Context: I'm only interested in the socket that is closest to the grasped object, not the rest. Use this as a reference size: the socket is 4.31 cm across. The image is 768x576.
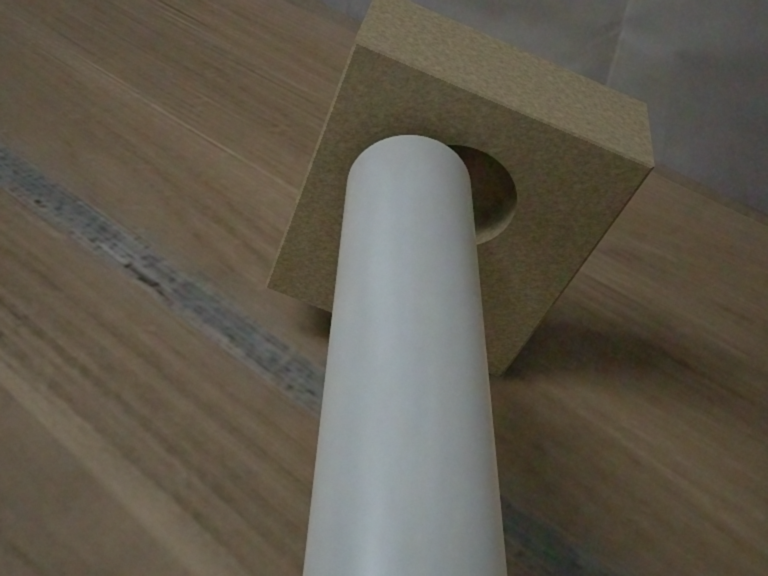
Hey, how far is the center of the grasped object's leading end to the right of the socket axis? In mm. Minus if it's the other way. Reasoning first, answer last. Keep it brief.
Leading end at (408, 186), socket at (455, 198)
Gap along the axis ≈ 9.7 mm
Pushed straight in, it lands at (412, 170)
Its miss has a component of 47.2 px left
Scale that way ≈ 2.88 px/mm
Offset = 47.2 / 2.88 = 16.4 mm
=> -16.4
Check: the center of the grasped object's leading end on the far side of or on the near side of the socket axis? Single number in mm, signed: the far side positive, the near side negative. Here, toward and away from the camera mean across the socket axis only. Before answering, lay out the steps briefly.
Leading end at (408, 186), socket at (455, 198)
Gap along the axis ≈ 9.7 mm
Pushed straight in, it lands at (412, 170)
Its miss has a component of 18.0 px to the near side
Scale that way ≈ 2.39 px/mm
Offset = 18.0 / 2.39 = 7.5 mm
=> -7.5
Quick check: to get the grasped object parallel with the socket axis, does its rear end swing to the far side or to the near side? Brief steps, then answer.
Leading end at (408, 186)
50 mm back along its center line: (407, 281)
If it were straight, that would be at (383, 283)
The difference has a component of 5.3 px to the near side
At about 2.56 px/mm, that's 5.3 / 2.56 = 2.1 mm
Its rear end leans asin(2.1 / 50) = 2° that way, so its leading end points to the far side
=> far side
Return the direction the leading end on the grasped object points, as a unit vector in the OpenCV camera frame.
[0.03, -0.65, 0.76]
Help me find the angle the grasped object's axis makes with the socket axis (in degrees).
8°
